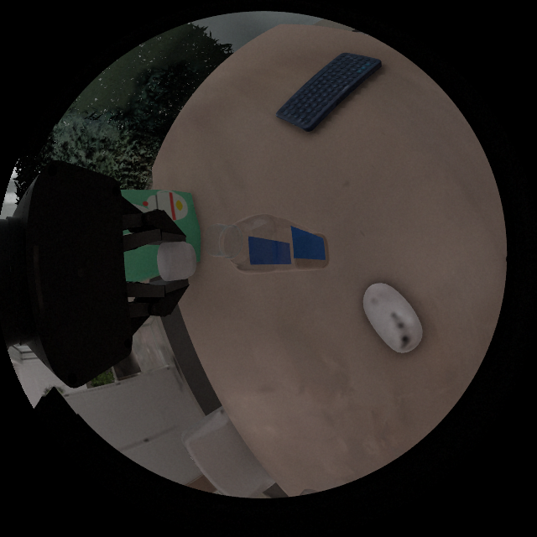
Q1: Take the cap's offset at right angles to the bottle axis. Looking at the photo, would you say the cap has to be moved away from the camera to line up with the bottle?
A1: No
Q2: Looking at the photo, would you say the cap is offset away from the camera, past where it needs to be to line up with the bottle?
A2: Yes
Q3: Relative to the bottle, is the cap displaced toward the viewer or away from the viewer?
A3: Away from the viewer
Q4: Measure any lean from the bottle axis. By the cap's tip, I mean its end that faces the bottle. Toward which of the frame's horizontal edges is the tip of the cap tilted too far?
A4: Toward the top edge
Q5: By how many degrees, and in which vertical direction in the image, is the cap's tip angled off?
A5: 4.7° up
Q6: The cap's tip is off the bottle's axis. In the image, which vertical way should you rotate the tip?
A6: Down
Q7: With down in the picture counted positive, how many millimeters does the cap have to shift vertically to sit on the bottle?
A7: -17.5 mm
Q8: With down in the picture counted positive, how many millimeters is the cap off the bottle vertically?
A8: 17.5 mm
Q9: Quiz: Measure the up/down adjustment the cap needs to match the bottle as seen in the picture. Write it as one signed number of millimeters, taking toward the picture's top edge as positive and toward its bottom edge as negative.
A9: +17.5 mm
